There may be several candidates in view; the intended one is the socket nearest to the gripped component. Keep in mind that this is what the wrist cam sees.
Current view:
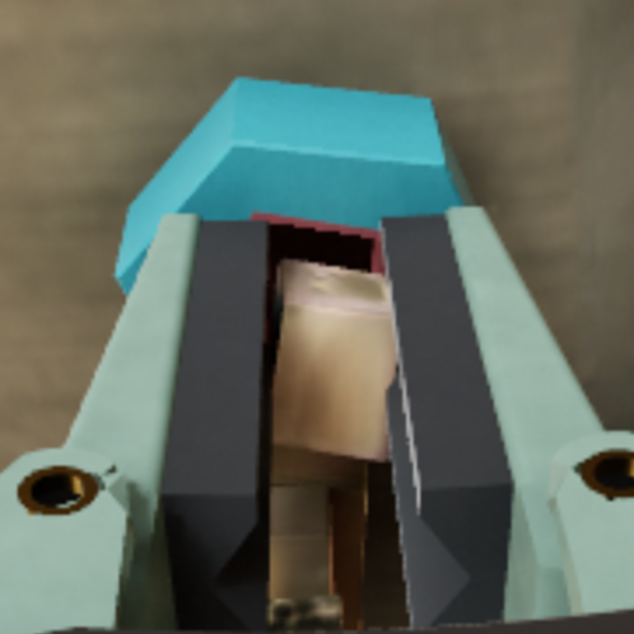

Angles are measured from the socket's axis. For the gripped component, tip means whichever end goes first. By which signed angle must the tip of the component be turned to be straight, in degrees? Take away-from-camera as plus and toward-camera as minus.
-12.3°
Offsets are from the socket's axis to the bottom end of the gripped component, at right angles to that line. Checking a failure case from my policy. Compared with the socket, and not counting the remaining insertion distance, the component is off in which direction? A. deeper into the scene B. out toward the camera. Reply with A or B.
A
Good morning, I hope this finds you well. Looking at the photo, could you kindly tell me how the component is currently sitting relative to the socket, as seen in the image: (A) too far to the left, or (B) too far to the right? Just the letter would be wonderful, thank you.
B
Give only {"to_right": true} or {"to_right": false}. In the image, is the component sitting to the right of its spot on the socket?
{"to_right": true}
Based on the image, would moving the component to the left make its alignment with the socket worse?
No
